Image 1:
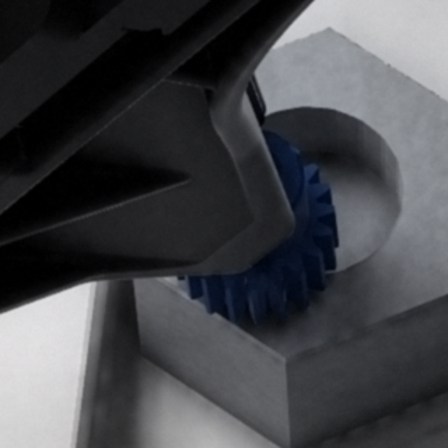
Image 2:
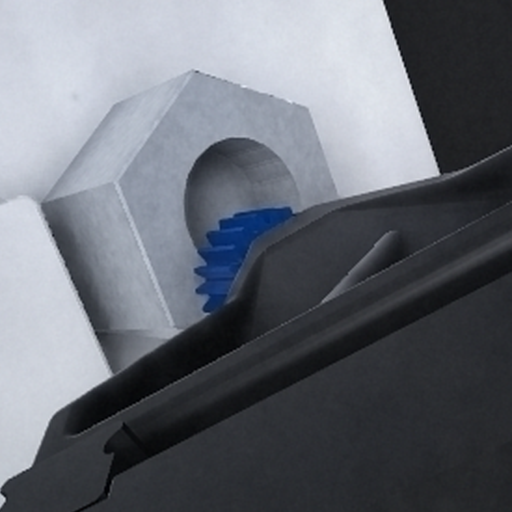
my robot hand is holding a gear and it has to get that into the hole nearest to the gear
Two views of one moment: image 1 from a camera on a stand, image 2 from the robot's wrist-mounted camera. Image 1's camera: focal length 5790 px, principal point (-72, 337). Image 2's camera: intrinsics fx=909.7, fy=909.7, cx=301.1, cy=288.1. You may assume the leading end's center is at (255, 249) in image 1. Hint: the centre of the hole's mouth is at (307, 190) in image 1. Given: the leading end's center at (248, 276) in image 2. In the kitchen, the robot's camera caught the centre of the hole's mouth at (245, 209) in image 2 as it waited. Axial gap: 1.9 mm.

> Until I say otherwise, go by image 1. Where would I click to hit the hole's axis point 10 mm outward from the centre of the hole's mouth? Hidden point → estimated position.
(305, 155)
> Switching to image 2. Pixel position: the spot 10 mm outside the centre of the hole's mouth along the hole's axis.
(280, 202)
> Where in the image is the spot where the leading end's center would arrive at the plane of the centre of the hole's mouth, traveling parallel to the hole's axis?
(242, 276)
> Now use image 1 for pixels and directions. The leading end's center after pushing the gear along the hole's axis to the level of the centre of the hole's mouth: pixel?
(255, 256)
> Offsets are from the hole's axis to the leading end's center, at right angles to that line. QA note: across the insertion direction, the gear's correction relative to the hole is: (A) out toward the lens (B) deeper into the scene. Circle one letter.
B
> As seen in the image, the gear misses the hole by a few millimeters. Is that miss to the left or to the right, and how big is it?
To the left, 7.4 mm
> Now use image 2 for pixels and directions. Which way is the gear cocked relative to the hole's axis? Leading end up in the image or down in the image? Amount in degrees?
up, 2°
